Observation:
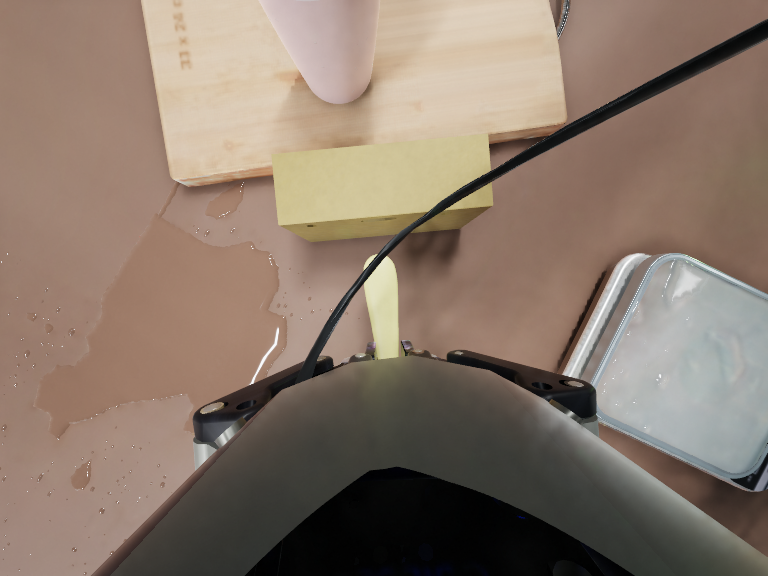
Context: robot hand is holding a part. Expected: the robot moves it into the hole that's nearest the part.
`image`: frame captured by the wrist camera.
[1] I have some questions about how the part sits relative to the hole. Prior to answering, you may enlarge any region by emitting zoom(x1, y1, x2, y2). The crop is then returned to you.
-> zoom(290, 190, 470, 370)
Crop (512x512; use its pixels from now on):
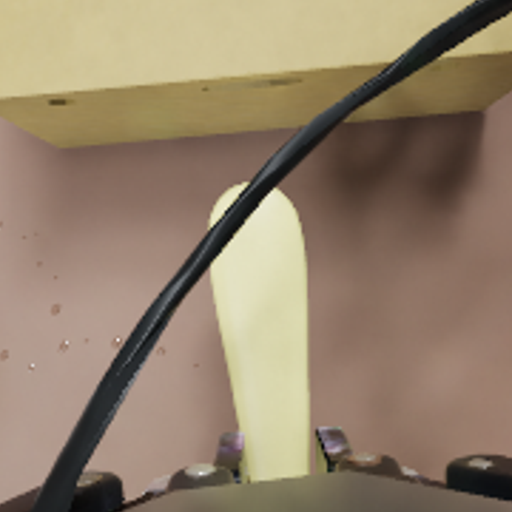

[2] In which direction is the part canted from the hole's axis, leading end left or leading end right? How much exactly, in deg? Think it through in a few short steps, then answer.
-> Leading end at [249, 182]
50 mm back along its center line: [269, 389]
If it were straight, that would be at [268, 389]
The difference has a component of 0.9 px right
At about 4.14 px/mm, that's 0.9 / 4.14 = 0.2 mm
Its rear end leans asin(0.2 / 50) = 0° that way
=> 0 degrees

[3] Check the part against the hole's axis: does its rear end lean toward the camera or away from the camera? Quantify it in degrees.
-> 1 degree toward

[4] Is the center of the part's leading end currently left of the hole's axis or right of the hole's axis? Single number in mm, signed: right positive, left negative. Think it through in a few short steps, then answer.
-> Leading end at [249, 182], hole at [252, 84]
Gap along the axis ≈ 22.0 mm
Pushed straight in, it lands at [241, 90]
Its miss has a component of 11.7 px left
Scale that way ≈ 4.24 px/mm
Offset = 11.7 / 4.24 = 2.8 mm
=> -2.8
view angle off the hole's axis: 76 degrees
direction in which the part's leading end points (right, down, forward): [-0.09, -1.00, -0.01]
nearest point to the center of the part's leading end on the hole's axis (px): [261, 179]
